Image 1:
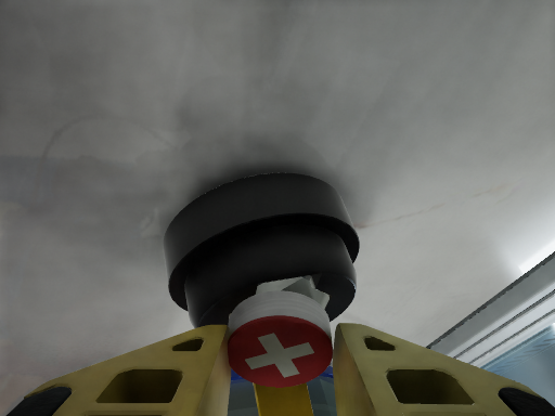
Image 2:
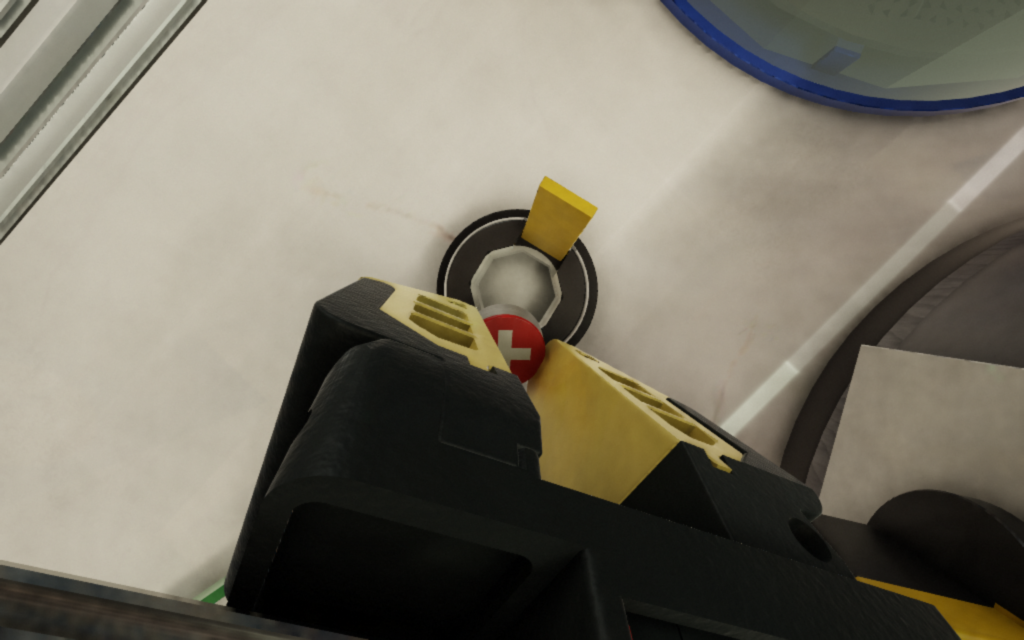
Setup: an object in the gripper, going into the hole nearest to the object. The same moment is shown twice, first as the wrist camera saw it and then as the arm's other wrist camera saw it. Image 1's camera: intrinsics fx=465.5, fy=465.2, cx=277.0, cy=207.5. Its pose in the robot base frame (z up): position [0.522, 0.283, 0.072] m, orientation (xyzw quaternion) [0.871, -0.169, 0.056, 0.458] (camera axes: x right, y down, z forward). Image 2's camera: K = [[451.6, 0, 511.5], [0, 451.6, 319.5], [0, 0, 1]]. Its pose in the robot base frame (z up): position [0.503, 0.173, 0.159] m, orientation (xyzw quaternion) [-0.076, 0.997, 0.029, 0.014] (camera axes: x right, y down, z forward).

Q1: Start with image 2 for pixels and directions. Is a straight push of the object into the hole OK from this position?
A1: Not yet. Swing the object's rear end 5° left and 23° up in the image, pivoting on its leading end. Move the object 2.6 mm right and 12.0 mm up in the image. Then guide it straight in.
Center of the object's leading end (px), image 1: (279, 325)
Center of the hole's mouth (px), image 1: (279, 311)
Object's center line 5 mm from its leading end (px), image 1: (279, 344)
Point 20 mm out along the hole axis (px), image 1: (302, 392)
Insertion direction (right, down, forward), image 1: [-0.25, -0.78, 0.57]
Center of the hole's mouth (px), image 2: (512, 295)
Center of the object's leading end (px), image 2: (502, 339)
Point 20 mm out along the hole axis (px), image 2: (510, 296)
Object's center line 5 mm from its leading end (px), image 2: (503, 348)
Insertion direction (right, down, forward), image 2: [0.03, -0.05, 1.00]
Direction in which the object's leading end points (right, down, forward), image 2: [-0.06, -0.44, 0.90]
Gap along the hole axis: 8.3 mm
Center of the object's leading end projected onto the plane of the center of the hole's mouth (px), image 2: (504, 336)
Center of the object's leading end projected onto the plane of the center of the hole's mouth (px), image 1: (269, 292)
